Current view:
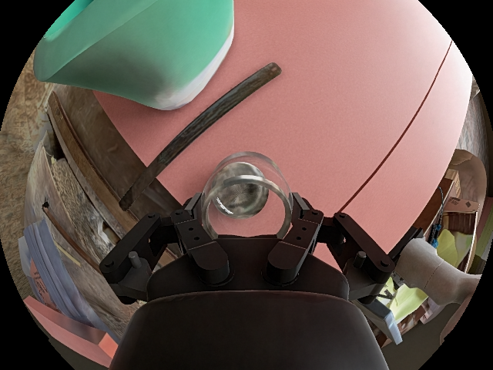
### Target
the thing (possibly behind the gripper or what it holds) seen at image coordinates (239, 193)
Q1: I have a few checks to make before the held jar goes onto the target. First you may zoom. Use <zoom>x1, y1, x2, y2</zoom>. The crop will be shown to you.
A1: <zoom>190, 120, 300, 230</zoom>
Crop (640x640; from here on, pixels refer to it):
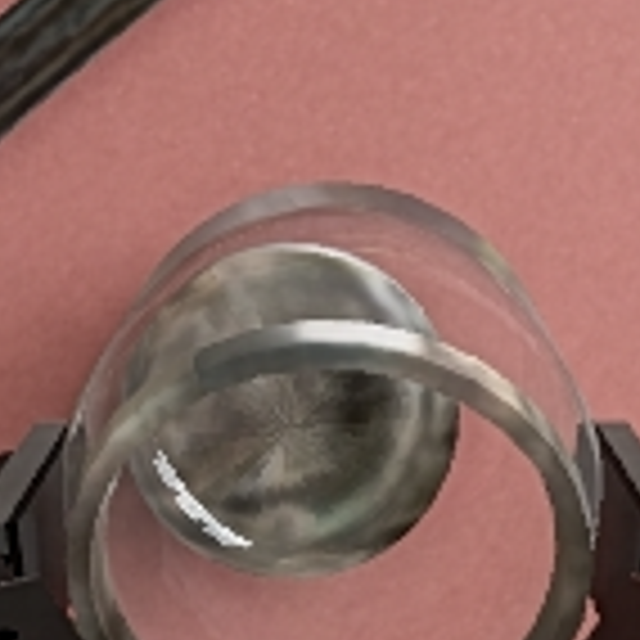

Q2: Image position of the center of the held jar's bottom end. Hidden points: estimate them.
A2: (333, 389)

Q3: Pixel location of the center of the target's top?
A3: (287, 426)

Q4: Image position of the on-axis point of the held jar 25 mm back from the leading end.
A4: (332, 453)

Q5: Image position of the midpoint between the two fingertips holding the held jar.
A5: (332, 477)

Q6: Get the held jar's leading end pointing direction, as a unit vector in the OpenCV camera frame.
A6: [0.01, -0.38, 0.92]

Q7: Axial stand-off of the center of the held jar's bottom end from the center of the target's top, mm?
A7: Unclear from nearly end-on: roughly 14 to 35 mm. A look from the side would help.

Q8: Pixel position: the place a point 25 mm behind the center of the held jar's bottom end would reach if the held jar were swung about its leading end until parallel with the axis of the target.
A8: (337, 424)

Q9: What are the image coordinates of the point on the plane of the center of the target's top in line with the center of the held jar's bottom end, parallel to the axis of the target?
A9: (331, 368)

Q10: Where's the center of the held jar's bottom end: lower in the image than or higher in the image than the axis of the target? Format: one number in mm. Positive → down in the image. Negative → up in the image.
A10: -11.8

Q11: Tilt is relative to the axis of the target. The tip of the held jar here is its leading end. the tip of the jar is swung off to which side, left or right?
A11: right

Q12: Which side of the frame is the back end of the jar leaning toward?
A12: Left

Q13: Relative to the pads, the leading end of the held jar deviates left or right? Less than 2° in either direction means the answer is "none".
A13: none

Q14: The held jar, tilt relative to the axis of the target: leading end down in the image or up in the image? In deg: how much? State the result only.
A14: 11° up

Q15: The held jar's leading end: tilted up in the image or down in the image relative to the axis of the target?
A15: Up

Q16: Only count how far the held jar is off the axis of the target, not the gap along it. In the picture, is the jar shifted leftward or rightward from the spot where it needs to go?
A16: It's shifted rightward.
